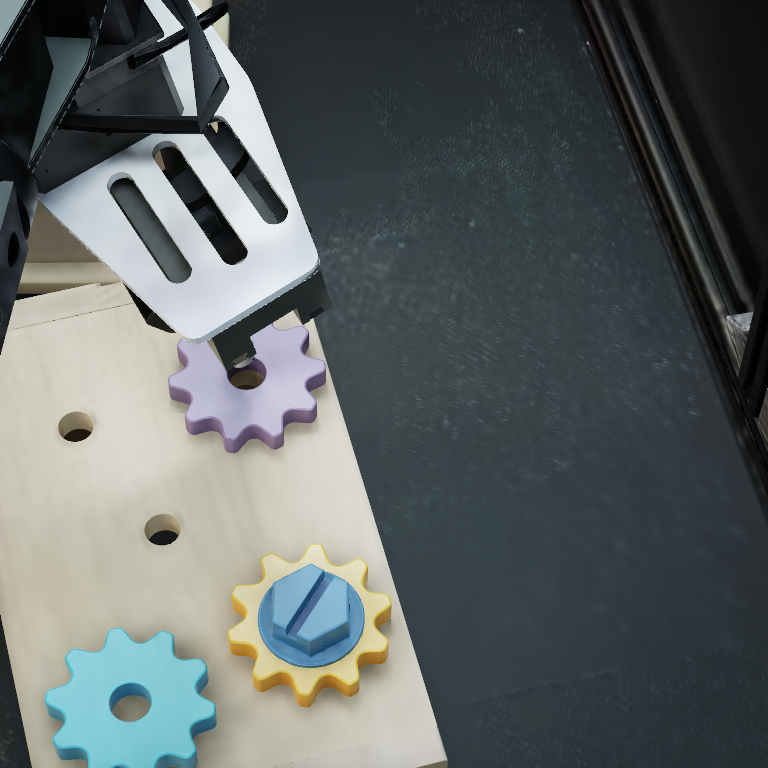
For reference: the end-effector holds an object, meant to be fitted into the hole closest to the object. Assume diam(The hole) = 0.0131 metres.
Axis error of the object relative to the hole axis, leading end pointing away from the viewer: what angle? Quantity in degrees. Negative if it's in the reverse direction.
5
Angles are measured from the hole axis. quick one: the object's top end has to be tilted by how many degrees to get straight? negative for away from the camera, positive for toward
-5°
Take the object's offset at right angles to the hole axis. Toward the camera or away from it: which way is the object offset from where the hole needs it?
Away
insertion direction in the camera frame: [0.00, 0.53, 0.85]
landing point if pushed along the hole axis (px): (240,364)
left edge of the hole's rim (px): (227,374)
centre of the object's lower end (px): (239,352)
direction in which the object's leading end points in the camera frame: [0.12, 0.44, 0.89]
